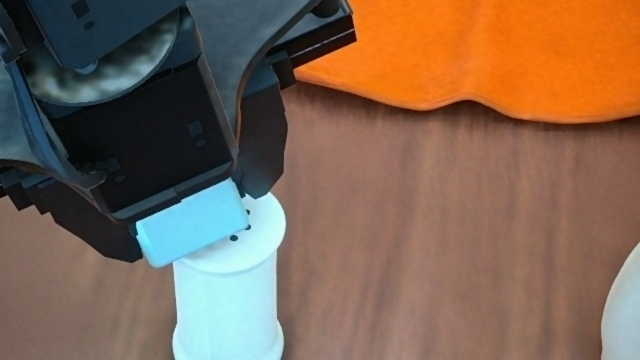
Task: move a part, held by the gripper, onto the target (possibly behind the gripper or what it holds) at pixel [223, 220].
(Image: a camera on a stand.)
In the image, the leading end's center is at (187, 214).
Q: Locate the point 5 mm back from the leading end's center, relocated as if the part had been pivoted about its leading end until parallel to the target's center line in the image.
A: (186, 200)

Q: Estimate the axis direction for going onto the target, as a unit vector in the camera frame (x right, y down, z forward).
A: [-0.02, 0.68, 0.73]

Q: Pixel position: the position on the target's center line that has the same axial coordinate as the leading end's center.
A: (222, 211)

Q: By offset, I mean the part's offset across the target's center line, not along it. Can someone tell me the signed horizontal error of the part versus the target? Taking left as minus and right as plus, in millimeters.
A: -8.2 mm

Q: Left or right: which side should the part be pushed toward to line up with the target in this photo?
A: right

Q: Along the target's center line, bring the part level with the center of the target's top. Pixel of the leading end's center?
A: (188, 223)

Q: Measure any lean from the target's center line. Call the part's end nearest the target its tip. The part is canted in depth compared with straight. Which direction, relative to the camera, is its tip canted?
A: Away from the camera

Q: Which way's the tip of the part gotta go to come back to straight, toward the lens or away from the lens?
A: Toward

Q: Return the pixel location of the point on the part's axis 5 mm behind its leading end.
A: (181, 201)

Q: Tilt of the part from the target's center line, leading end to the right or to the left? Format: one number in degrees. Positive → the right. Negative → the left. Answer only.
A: 13

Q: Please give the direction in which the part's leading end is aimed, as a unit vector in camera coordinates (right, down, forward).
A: [0.21, 0.62, 0.76]

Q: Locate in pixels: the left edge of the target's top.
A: (159, 224)

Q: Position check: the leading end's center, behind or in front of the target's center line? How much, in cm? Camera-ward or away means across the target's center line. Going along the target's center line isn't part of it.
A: in front, 0.02 cm

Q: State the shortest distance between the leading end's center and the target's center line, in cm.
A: 0.82 cm
